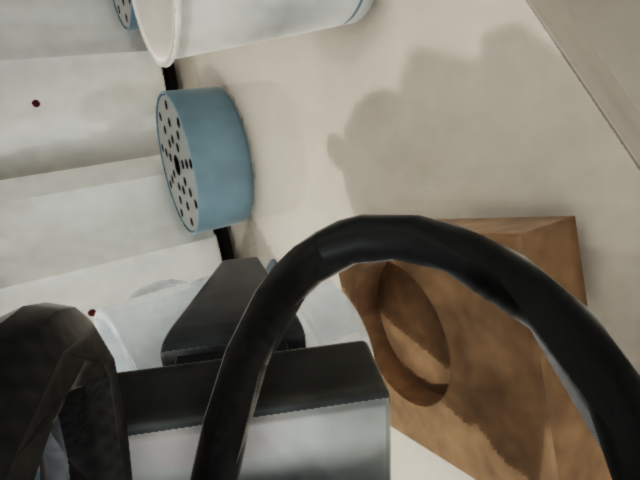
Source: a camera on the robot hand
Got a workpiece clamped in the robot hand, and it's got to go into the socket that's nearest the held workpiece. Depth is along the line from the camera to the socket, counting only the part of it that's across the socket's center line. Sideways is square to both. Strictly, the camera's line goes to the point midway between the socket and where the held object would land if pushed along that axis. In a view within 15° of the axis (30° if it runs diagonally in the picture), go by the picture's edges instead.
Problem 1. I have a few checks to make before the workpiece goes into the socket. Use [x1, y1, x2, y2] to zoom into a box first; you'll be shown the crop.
[250, 170, 560, 480]
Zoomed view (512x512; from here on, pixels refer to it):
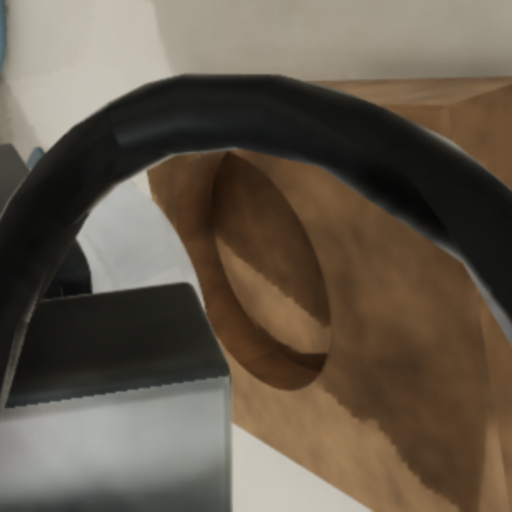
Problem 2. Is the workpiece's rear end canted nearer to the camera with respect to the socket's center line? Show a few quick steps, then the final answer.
Leading end at (132, 278)
10 mm back along its center line: (96, 294)
If it were straight, that would be at (93, 292)
The difference has a component of 1.7 px nearer to the camera
At about 1.58 px/mm, that's 1.7 / 1.58 = 1.1 mm
Its rear end leans asin(1.1 / 10) = 6° that way, so its leading end points further from the camera
=> Yes
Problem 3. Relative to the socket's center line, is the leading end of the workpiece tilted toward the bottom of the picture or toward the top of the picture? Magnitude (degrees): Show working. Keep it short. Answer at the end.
Leading end at (132, 278)
10 mm back along its center line: (96, 294)
If it were straight, that would be at (93, 292)
The difference has a component of 3.1 px toward the bottom of the picture
At about 4.61 px/mm, that's 3.1 / 4.61 = 0.7 mm
Its rear end leans asin(0.7 / 10) = 4° that way, so its leading end points toward the top of the picture
=> 4° up
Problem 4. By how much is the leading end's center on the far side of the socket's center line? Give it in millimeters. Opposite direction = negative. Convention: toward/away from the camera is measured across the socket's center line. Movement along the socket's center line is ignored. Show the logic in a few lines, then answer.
Leading end at (132, 278), socket at (243, 269)
Gap along the axis ≈ 32.8 mm
Pushed straight in, it lands at (247, 235)
Its miss has a component of 16.7 px nearer to the camera
Scale that way ≈ 2.09 px/mm
Offset = 16.7 / 2.09 = 8.0 mm
=> -8.0
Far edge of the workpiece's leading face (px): (85, 298)
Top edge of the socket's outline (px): (197, 155)
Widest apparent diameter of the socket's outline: 256 px
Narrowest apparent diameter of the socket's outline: 128 px
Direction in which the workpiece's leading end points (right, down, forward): [0.80, -0.26, 0.53]
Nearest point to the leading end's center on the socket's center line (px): (131, 314)
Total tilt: 7°
